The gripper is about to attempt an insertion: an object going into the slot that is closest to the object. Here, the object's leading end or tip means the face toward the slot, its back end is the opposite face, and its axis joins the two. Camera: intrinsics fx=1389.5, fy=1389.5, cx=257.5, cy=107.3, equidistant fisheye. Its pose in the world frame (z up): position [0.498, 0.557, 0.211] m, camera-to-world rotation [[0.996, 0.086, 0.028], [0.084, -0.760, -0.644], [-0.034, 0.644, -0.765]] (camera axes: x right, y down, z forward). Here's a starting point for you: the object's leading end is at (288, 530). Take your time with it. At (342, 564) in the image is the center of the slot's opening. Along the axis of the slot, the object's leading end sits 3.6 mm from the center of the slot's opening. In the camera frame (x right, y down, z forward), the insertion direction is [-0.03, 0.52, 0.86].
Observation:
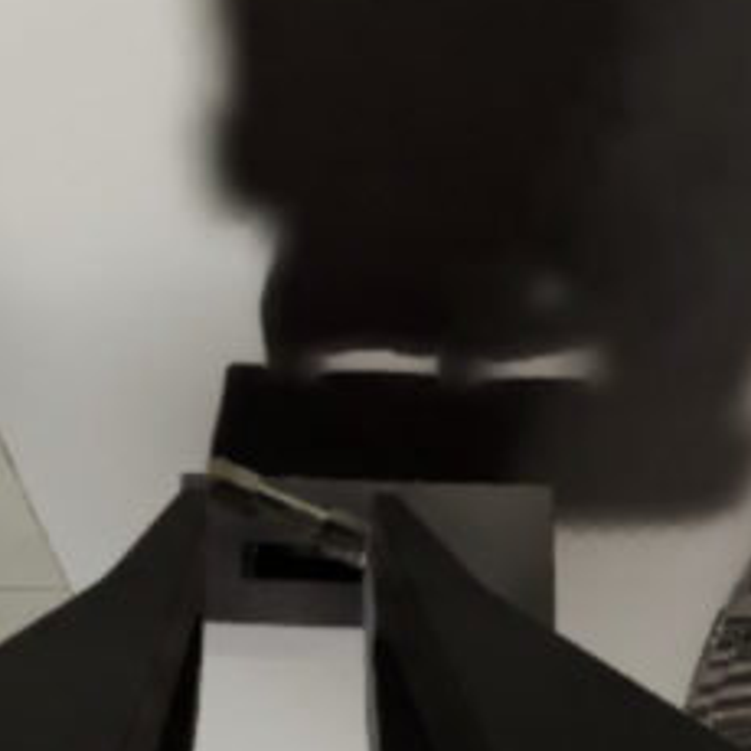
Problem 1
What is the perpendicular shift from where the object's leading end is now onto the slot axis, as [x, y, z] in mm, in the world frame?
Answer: [7.0, -0.7, 3.0]

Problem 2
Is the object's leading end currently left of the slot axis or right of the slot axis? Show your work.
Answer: Leading end at (288, 530), slot at (342, 564)
Gap along the axis ≈ 3.6 mm
Pushed straight in, it lands at (287, 536)
Its miss has a component of 55.1 px left
Scale that way ≈ 8.11 px/mm
Offset = 55.1 / 8.11 = 6.8 mm
Answer: Left

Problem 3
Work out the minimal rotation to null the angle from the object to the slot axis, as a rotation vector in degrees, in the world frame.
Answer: [6, 0, 0]

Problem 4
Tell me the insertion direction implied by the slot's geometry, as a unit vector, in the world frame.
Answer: [0.04, -0.95, -0.32]

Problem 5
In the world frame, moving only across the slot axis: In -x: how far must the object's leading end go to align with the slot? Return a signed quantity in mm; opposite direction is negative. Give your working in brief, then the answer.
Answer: Move right ≈ 6.8 mm, along [1.00, 0.06, -0.04]
Move down in the image ≈ 3.5 mm, along [0.06, -0.32, 0.95]
x: 6.8 × 1.0 + 3.5 × 0.06 = 7.0 mm
Answer: -7.0

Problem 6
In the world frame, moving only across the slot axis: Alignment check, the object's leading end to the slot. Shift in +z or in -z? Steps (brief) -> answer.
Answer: Move right ≈ 6.8 mm, along [1.00, 0.06, -0.04]
Move down in the image ≈ 3.5 mm, along [0.06, -0.32, 0.95]
z: 6.8 × -0.04 + 3.5 × 0.95 = 3.1 mm
Answer: +z

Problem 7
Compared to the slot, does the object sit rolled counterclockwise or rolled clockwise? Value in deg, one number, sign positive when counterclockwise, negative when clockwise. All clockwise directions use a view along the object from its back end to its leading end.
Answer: -23

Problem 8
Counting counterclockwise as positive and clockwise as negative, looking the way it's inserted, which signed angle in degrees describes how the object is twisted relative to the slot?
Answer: -23°

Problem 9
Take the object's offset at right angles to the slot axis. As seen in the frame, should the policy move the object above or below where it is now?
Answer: Below

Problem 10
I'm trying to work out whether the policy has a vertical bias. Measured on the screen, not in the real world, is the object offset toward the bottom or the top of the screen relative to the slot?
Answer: Top

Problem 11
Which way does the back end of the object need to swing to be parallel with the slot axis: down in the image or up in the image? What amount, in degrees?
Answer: 6° down

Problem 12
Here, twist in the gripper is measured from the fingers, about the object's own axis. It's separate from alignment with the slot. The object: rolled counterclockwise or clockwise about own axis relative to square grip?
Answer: Clockwise
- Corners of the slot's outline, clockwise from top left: (255, 544), (429, 550), (429, 583), (254, 576)
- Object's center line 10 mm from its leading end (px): (292, 500)
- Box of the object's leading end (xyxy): [207, 487, 370, 572]
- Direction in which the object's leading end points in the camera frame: [-0.03, 0.61, 0.79]
